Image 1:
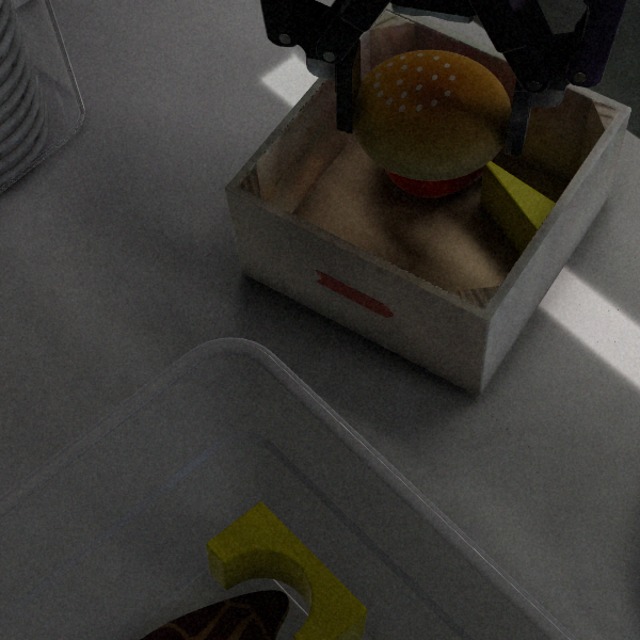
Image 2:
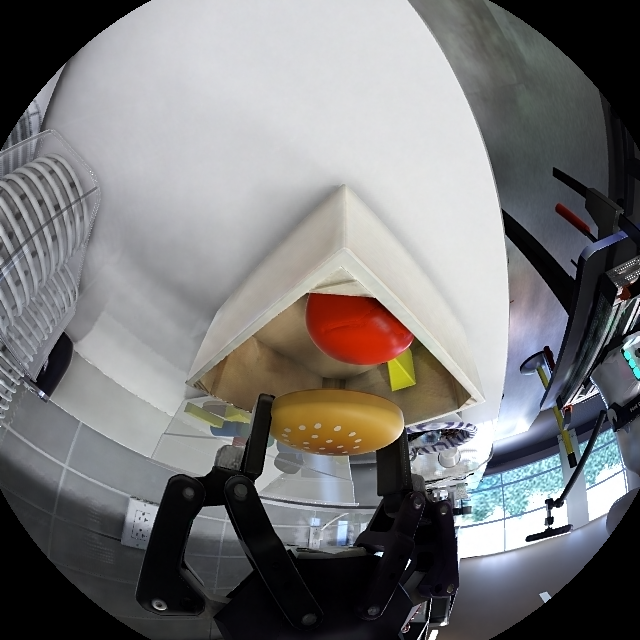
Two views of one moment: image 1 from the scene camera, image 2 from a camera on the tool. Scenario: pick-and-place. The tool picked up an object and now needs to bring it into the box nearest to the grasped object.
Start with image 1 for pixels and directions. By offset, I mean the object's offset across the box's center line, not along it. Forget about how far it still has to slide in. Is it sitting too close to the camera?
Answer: No
